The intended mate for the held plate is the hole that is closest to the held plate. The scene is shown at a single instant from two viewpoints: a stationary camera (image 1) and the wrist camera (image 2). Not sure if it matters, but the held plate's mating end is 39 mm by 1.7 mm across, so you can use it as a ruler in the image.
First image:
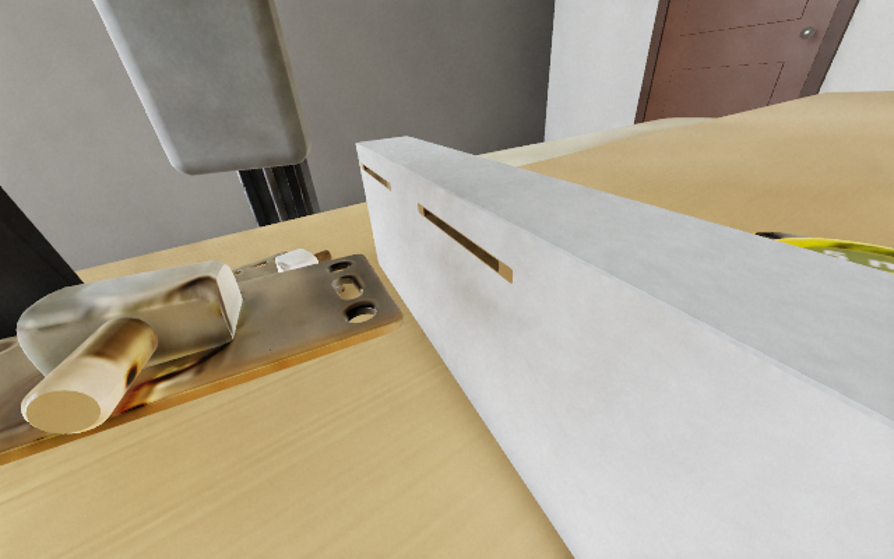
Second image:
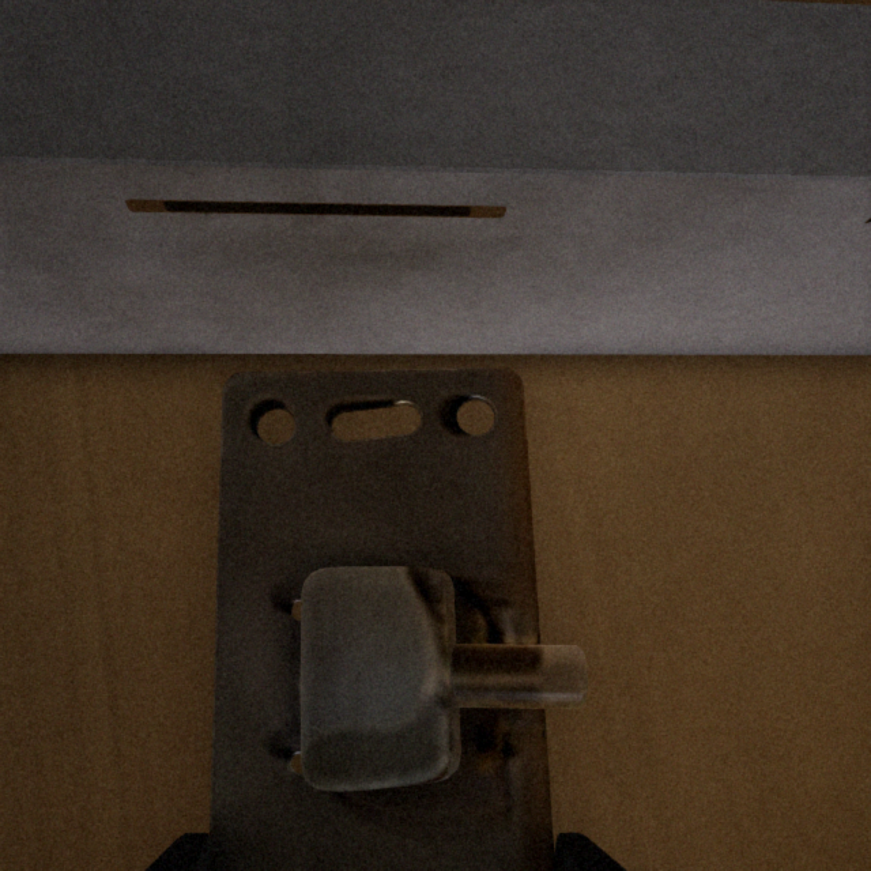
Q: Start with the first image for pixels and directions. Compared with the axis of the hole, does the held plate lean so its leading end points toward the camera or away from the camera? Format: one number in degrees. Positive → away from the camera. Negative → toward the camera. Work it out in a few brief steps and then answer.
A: Leading end at (381, 280)
50 mm back along its center line: (84, 362)
If it were straight, that would be at (86, 363)
The difference has a component of 1.4 px toward the camera
At about 4.41 px/mm, that's 1.4 / 4.41 = 0.3 mm
Its tail end leans asin(0.3 / 50) = 0° that way
Answer: 0
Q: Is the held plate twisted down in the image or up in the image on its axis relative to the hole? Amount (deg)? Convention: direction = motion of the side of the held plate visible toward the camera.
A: up, 6°
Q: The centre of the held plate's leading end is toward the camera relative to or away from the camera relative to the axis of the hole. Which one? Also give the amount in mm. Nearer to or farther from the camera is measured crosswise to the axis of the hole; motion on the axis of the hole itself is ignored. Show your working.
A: The first image: leading end at (381, 280), hole at (453, 233)
The second image: leading end at (370, 368), hole at (320, 209)
Let g be the gap along the axis, d the offset away from the first image's camera, and s the offset downward in the first image
s ≈ 6.0 mm
In the first image it looks 17.5 mm out along the axis: 0.92 g + 0.39 d - 0.02 s = 17.5
In the second image it looks 6.5 mm across the axis (right is positive): -0.88 d + 0.48 s = 6.5
Solving: g = 20.9 mm, d = -4.1 mm
Answer: toward, 4.1 mm
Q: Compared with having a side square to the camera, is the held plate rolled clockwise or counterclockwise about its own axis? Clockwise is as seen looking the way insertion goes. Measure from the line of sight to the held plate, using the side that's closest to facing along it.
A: clockwise
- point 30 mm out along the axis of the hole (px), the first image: (330, 264)
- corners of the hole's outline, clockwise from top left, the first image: (423, 207), (498, 261), (498, 272), (424, 216)
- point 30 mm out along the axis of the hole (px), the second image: (321, 429)
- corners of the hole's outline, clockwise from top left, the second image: (162, 201), (472, 206), (469, 216), (166, 211)
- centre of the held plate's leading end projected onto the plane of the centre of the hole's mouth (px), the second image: (368, 222)
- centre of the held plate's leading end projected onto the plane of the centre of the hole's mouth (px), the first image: (466, 256)
